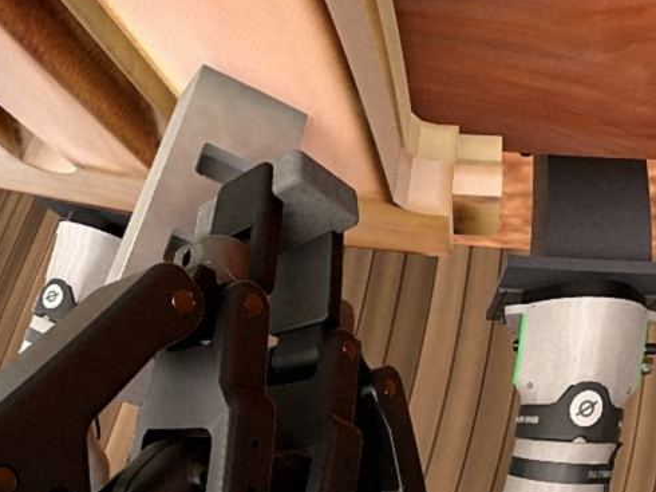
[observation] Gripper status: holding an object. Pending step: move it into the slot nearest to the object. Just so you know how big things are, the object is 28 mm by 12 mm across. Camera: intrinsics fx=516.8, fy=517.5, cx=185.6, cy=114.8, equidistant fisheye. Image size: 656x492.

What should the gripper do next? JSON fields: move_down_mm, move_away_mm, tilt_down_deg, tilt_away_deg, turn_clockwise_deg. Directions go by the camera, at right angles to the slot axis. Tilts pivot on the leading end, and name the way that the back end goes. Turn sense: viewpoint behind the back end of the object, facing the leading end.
{"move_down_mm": 2.6, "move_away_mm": 0.3, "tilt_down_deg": 5, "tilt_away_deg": -25, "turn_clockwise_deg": 2}
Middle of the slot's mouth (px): (204, 258)
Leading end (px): (227, 241)
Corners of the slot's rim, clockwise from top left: (173, 226), (245, 256), (234, 289), (161, 260)
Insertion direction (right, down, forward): [-0.29, 0.37, 0.88]
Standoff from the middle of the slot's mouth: 25.8 mm
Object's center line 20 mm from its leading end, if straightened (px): (253, 231)
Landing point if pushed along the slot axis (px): (201, 252)
